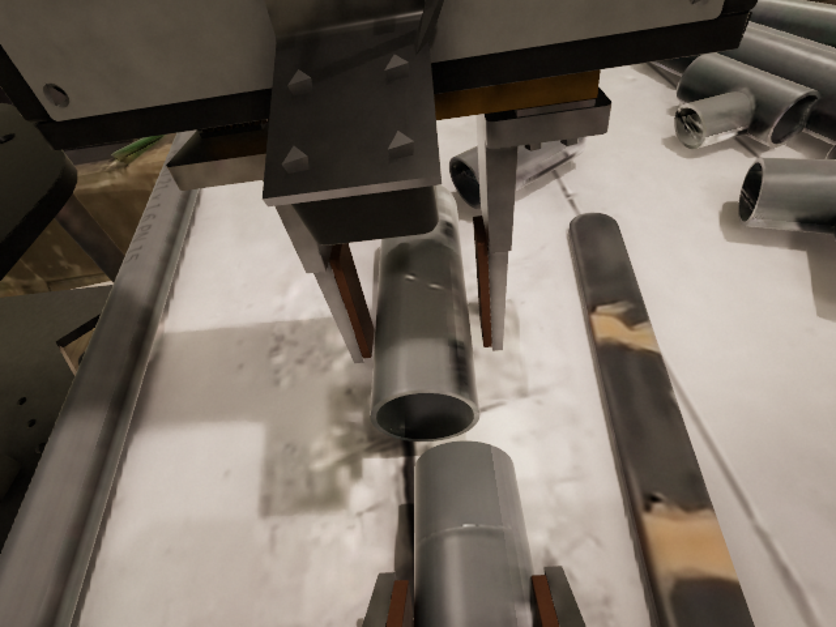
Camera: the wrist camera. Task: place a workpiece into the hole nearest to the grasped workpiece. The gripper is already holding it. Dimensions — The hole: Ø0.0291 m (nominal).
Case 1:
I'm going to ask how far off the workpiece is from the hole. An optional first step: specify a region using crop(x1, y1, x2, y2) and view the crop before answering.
crop(250, 207, 670, 627)
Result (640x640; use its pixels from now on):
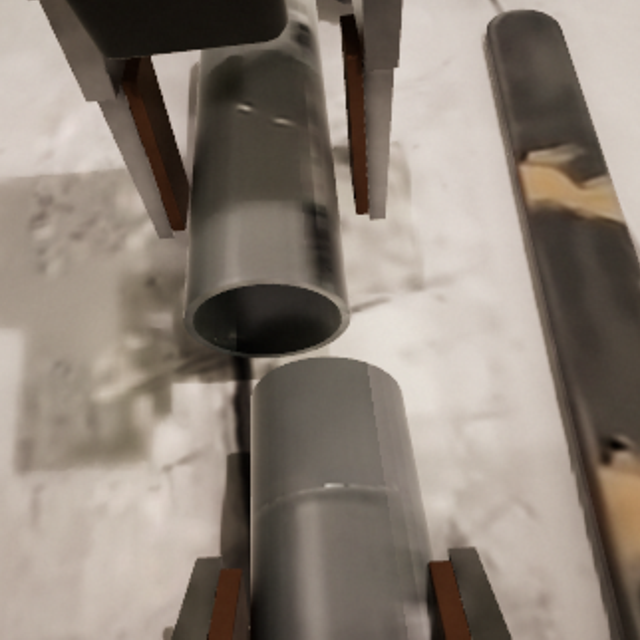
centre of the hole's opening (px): (266, 320)
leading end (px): (326, 401)
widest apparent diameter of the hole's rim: 148 px
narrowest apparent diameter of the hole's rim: 70 px
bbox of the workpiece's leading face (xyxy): [251, 356, 403, 441]
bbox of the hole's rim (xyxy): [193, 282, 341, 352]
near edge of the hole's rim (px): (262, 282)
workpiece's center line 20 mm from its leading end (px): (333, 517)
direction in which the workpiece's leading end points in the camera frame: [0.03, -0.63, 0.78]
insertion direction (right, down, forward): [-0.01, -0.77, 0.64]
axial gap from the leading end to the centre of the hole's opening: 17.6 mm
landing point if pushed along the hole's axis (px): (319, 311)

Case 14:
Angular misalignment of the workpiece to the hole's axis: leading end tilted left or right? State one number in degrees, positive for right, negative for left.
1.6

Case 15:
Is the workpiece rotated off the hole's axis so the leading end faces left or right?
right

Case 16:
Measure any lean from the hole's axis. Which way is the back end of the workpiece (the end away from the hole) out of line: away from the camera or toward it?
Toward it

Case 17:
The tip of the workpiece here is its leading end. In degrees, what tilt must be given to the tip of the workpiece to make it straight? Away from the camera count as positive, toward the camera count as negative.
-11.1°

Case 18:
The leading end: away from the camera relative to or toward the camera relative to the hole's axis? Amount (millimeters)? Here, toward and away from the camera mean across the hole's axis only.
toward, 2.4 mm

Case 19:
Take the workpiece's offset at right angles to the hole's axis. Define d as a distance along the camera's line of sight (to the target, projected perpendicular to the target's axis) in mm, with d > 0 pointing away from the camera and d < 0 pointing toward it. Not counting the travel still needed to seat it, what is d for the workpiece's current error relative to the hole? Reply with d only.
-2.4
